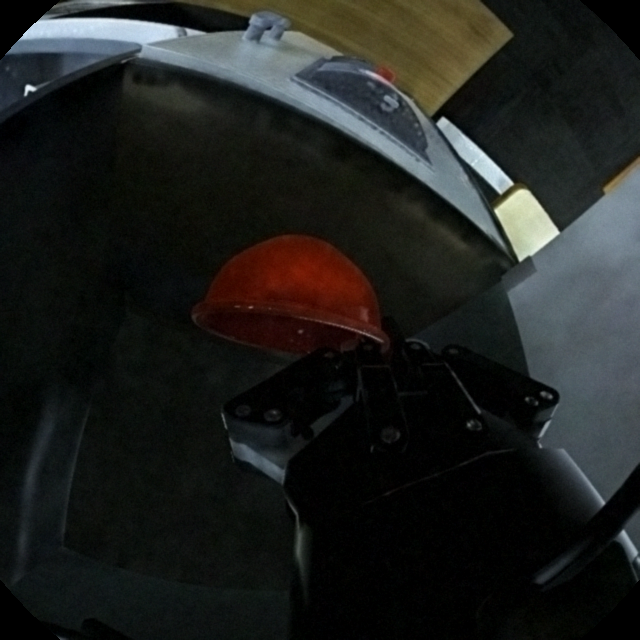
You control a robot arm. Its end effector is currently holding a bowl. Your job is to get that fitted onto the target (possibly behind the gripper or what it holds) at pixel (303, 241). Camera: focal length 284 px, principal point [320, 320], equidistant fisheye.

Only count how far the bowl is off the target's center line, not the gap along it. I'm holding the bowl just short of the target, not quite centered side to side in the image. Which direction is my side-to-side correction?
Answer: Leftward.
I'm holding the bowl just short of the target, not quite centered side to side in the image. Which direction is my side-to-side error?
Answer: Rightward.
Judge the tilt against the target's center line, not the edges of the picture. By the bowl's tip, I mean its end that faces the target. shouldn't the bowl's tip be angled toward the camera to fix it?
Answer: no
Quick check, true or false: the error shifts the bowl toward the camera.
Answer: True
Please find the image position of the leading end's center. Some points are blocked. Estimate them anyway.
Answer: [302, 255]
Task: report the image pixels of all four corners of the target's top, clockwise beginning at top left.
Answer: [125, 59], [519, 269], [393, 347], [117, 241]
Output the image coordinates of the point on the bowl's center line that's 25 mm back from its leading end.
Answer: [296, 292]
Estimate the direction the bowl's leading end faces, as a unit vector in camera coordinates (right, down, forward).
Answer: [0.13, -0.96, 0.26]
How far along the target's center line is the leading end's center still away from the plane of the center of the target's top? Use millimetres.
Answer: 14.7 mm
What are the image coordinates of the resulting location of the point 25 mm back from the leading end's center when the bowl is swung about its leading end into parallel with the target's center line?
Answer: [296, 286]
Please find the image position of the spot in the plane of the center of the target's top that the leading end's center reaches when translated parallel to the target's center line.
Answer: [306, 239]
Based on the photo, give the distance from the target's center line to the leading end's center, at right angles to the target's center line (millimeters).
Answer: 2.4
